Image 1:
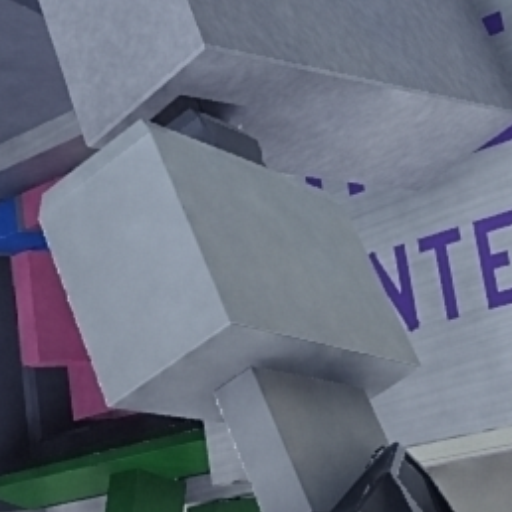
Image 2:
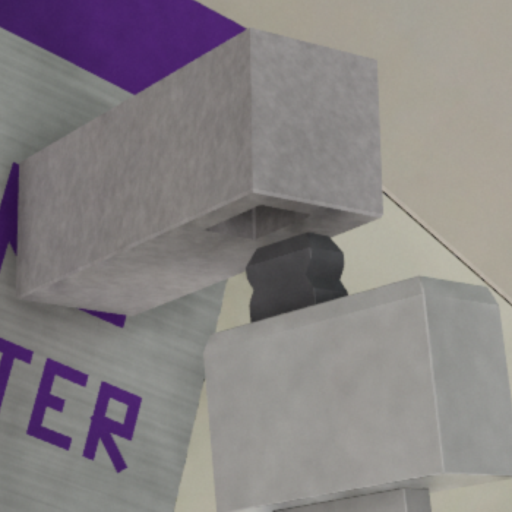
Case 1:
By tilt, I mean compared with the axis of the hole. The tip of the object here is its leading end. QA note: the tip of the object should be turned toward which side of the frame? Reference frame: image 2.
Right
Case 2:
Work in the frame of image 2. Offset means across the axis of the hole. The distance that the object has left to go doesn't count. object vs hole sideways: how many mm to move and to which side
5.4 mm, left
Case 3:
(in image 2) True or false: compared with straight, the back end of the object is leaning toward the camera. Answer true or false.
false
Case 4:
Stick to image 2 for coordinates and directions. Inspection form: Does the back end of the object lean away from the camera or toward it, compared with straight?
The back end leans 2.2° away from the camera.
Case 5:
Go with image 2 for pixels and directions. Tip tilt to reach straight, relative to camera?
2.2° away from the camera.
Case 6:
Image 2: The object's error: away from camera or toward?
Toward the camera.
